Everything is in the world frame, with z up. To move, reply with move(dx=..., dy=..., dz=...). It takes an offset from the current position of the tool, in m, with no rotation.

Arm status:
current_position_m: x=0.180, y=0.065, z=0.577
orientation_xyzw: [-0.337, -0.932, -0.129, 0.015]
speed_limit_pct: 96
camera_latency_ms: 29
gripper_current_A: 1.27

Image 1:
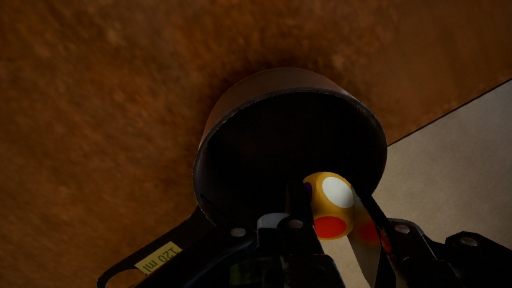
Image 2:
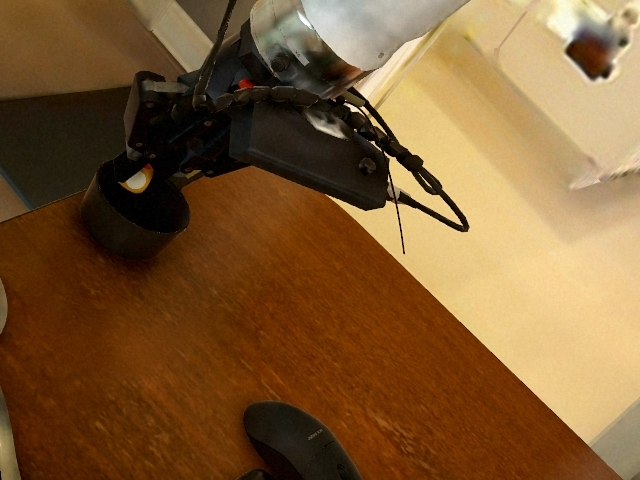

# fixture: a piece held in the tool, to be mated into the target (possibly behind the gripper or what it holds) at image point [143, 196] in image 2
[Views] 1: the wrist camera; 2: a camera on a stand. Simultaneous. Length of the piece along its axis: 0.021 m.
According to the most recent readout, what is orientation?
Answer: [-0.337, -0.932, -0.129, 0.015]
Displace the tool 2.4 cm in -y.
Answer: move(dx=0.000, dy=-0.024, dz=0.000)
